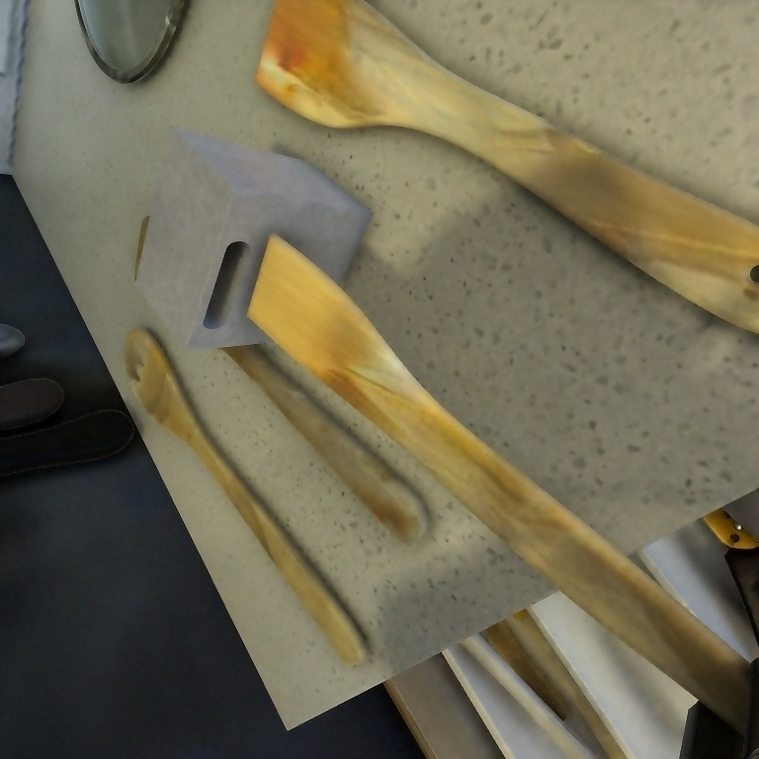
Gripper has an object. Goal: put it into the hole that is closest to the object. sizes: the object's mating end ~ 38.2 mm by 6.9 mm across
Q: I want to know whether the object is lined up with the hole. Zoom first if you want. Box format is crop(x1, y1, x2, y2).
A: crop(90, 130, 560, 600)
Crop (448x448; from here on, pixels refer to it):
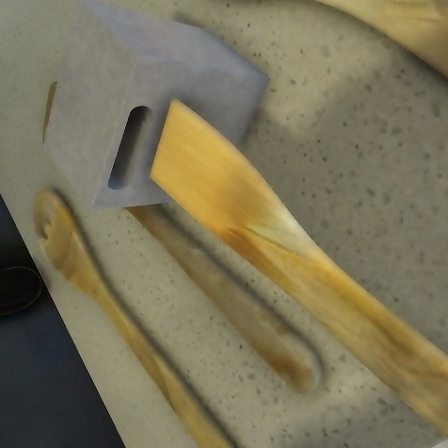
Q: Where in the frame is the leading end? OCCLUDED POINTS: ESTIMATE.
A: [162, 139]
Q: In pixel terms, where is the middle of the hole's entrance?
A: [129, 149]
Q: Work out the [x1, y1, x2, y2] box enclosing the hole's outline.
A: [108, 105, 152, 189]
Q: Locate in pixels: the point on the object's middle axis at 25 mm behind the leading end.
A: [198, 168]
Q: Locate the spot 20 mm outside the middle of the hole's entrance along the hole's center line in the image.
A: [154, 177]
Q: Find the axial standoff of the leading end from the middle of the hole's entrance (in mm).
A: 4.1
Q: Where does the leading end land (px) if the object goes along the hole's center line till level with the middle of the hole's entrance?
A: [157, 133]
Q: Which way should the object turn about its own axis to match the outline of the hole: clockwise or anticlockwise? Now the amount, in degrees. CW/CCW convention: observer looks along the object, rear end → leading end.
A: 0 degrees
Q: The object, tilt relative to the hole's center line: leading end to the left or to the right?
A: Left
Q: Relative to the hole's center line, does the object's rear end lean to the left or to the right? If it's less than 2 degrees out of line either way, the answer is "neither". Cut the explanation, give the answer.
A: Right
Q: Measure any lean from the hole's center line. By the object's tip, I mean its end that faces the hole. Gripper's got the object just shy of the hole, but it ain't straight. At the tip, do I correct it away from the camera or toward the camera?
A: Toward
